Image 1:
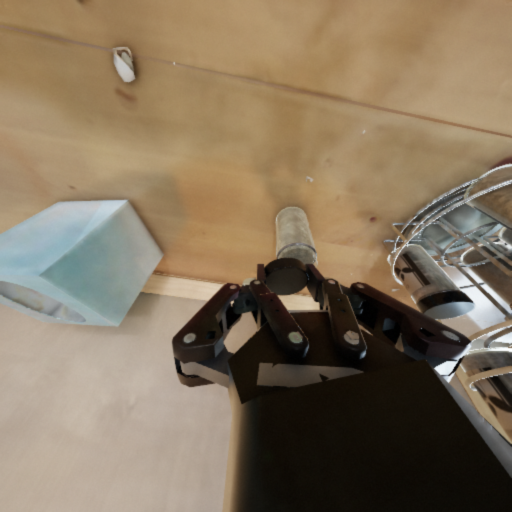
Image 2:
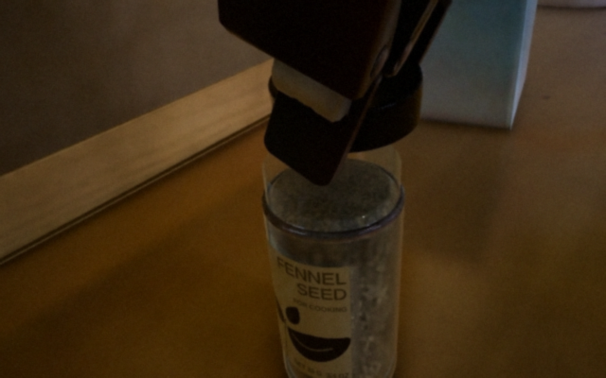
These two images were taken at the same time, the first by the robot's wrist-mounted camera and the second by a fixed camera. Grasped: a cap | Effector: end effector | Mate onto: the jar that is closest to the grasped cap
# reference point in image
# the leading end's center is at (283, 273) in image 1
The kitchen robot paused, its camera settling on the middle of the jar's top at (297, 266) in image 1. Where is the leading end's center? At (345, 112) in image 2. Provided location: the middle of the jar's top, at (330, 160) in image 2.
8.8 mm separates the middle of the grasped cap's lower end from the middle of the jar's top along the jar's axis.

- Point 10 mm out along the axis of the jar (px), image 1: (298, 273)
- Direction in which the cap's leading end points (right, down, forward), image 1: [-0.02, -0.68, 0.73]
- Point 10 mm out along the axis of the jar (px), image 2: (329, 129)
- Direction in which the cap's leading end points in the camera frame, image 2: [0.09, 0.78, 0.61]
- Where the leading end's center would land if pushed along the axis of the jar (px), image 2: (346, 138)
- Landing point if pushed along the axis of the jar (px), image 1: (283, 266)
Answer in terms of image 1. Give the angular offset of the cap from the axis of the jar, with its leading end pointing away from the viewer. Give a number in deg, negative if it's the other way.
1
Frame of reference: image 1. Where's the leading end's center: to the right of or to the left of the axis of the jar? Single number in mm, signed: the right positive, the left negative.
-14
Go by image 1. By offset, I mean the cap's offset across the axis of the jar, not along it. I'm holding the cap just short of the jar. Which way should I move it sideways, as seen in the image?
Right.
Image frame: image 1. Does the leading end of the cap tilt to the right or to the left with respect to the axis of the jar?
Left
